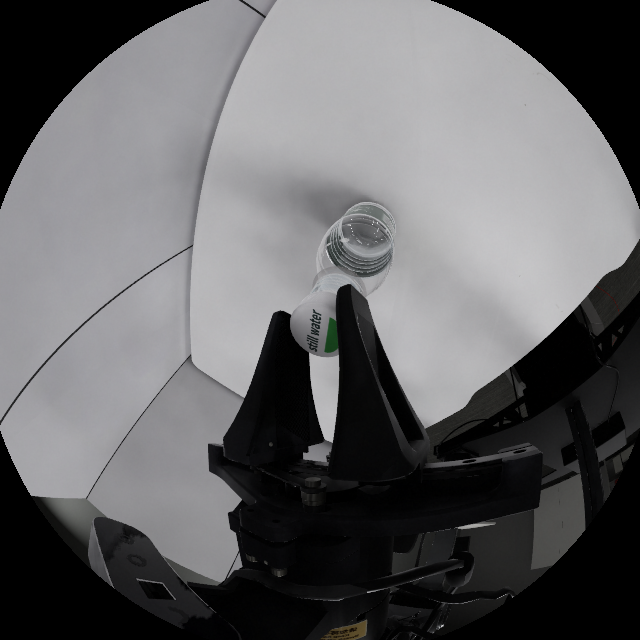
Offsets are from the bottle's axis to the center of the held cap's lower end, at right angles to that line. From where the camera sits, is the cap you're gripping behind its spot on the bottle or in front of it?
Behind
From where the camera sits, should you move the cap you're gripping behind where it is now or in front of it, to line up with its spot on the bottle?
In front
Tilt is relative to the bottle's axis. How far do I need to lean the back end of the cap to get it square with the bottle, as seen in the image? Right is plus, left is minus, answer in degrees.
5°
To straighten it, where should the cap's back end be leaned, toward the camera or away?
It should be leaned away from the camera.
